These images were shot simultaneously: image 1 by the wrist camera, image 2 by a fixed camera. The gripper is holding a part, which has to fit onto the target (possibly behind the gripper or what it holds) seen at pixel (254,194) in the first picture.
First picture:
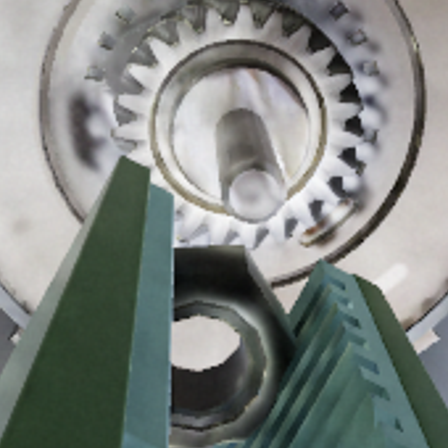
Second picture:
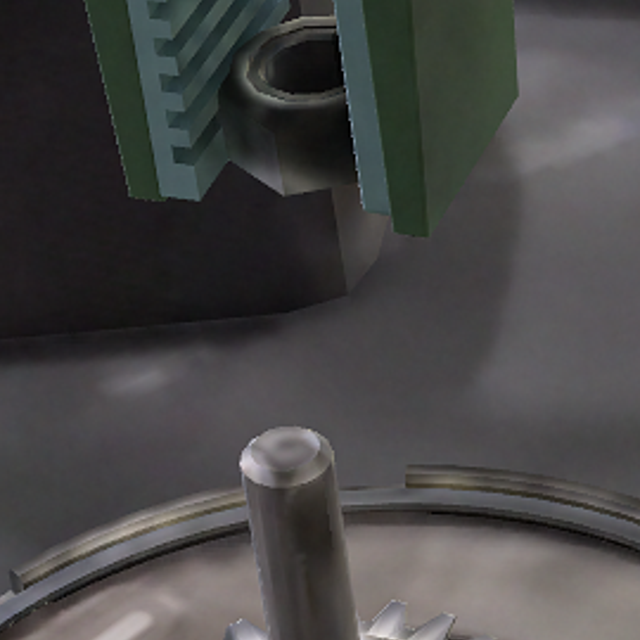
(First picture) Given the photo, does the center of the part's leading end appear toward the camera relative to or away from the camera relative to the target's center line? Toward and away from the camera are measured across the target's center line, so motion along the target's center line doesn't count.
Away
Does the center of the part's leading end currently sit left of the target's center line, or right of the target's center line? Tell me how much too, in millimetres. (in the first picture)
Left, 8.4 mm
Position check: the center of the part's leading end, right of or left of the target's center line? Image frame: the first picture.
Left
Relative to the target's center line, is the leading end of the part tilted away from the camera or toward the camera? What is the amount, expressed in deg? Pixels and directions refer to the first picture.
Toward, 1°
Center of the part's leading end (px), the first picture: (197, 326)
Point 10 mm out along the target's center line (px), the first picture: (259, 217)
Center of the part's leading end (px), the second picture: (323, 136)
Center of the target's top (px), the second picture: (284, 448)
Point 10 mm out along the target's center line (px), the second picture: (272, 369)
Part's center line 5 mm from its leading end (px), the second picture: (316, 92)
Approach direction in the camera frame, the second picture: [0.14, 0.79, 0.59]
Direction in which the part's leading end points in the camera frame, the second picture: [0.15, 0.80, 0.58]
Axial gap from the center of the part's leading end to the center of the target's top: 33.9 mm
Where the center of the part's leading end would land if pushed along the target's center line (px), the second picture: (362, 415)
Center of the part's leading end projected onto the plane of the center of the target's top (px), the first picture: (195, 218)
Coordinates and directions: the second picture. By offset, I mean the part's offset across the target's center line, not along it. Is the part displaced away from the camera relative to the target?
Yes
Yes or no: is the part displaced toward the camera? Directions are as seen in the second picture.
No
